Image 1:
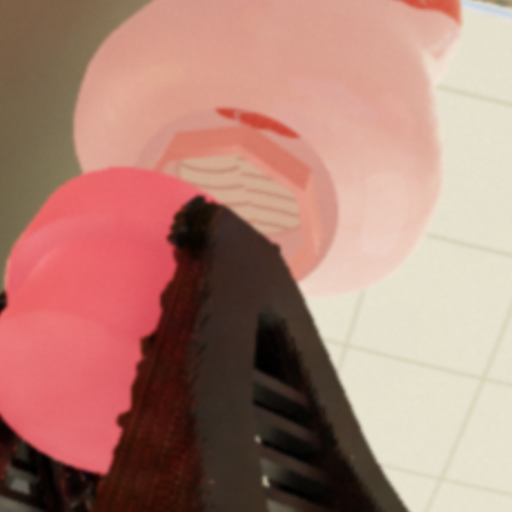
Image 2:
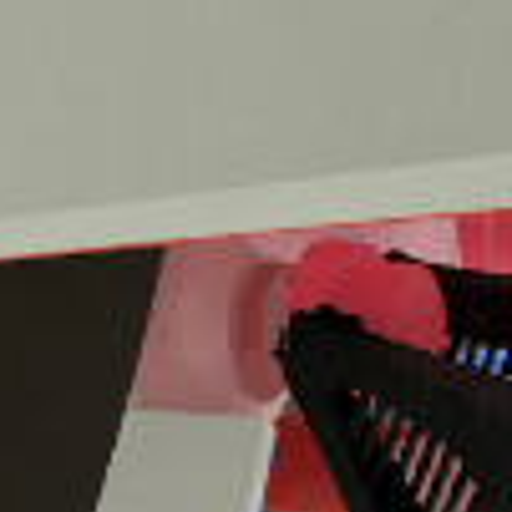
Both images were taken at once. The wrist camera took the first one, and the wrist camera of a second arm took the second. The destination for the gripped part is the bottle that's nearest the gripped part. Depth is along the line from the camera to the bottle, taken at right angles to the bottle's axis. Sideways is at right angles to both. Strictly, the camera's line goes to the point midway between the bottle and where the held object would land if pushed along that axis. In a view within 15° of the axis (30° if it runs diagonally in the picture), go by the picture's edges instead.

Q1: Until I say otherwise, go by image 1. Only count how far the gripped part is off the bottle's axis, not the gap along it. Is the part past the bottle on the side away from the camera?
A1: Yes
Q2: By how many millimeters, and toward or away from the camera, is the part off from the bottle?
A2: 3.3 mm away from the camera.
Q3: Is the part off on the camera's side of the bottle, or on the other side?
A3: the other side
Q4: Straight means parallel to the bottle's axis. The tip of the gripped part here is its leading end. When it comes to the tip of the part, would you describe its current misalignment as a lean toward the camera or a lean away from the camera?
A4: Toward
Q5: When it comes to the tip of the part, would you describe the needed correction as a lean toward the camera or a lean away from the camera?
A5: Away
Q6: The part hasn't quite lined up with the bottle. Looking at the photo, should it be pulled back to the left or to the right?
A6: It should be pulled back to the right.
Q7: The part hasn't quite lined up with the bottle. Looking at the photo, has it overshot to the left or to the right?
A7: It has overshot to the left.
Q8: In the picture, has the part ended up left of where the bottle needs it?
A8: Yes
